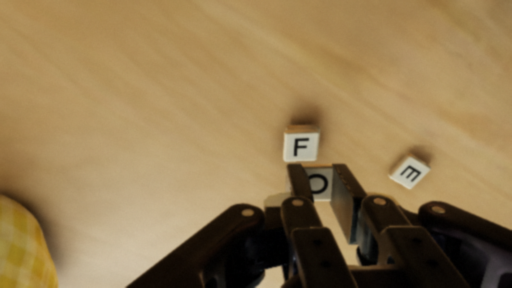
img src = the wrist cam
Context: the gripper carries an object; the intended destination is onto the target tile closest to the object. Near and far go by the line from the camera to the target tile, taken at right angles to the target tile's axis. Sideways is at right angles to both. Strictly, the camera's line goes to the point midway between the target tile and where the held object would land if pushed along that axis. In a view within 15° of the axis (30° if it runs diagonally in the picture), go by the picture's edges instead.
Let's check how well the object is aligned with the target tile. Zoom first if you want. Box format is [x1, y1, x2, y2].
[260, 100, 360, 200]
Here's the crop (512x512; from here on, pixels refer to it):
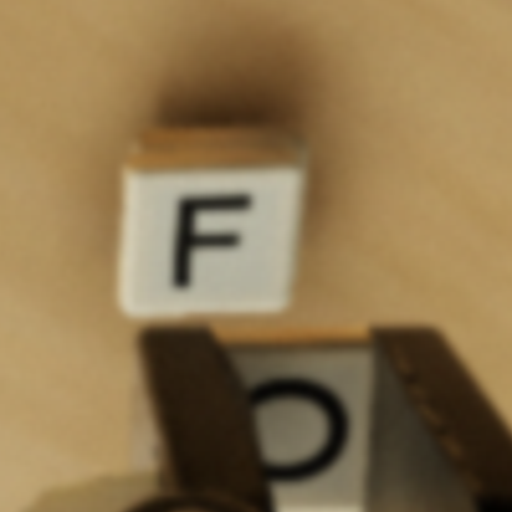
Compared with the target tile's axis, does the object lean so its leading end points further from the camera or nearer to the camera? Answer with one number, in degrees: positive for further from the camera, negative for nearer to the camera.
11
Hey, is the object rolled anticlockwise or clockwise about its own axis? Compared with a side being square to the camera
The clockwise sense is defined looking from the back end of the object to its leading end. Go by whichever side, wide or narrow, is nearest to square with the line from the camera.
clockwise
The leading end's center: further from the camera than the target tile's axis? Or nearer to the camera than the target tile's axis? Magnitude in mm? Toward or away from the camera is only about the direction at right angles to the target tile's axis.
further, 5.4 mm
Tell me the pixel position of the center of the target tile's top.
(212, 241)
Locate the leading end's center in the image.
(278, 412)
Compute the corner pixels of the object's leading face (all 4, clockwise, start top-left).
(185, 323), (383, 321), (368, 499), (177, 500)
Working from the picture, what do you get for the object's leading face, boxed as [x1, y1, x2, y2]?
[177, 321, 383, 500]
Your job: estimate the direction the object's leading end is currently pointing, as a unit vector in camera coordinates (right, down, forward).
[-0.02, -0.33, 0.94]
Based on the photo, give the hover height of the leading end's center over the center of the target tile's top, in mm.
24.3 mm
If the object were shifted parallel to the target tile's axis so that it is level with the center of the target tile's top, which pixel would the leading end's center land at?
(227, 281)
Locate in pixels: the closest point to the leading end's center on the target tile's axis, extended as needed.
(262, 370)
